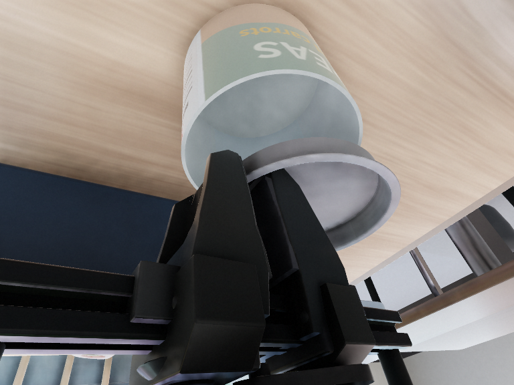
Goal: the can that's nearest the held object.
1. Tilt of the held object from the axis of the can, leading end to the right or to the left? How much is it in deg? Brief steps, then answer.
Leading end at [297, 197]
10 mm back along its center line: [303, 219]
If it were straight, that would be at [304, 218]
The difference has a component of 1.6 px to the left
At about 2.86 px/mm, that's 1.6 / 2.86 = 0.6 mm
Its rear end leans asin(0.6 / 10) = 3° that way, so its leading end points to the right
=> 3° right
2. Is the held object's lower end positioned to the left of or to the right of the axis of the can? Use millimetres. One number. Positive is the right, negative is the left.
+4.2
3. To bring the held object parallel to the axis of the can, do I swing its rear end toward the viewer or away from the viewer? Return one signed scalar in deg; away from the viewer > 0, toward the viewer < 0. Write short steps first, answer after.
If it were straight, the held object would be seen about 52° from end-on
It's seen about 55° from end-on
Its rear end leans 55 - 52 = 3° away from the viewer, so its leading end points toward the viewer
=> -3
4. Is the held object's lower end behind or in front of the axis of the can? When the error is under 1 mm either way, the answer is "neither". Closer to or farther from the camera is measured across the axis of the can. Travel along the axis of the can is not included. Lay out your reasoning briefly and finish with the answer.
Leading end at [297, 197], can at [273, 156]
Gap along the axis ≈ 7.5 mm
Pushed straight in, it lands at [293, 182]
Its miss has a component of 30.3 px away from the viewer
Scale that way ≈ 1.86 px/mm
Offset = 30.3 / 1.86 = 16.3 mm
=> behind
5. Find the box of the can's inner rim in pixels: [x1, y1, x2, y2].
[184, 74, 358, 210]
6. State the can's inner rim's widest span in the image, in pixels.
177
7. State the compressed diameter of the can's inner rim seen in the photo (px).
132
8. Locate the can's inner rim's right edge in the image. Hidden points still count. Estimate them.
[360, 130]
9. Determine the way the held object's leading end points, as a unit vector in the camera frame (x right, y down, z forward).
[-0.10, -0.79, 0.60]
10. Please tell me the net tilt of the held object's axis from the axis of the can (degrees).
5
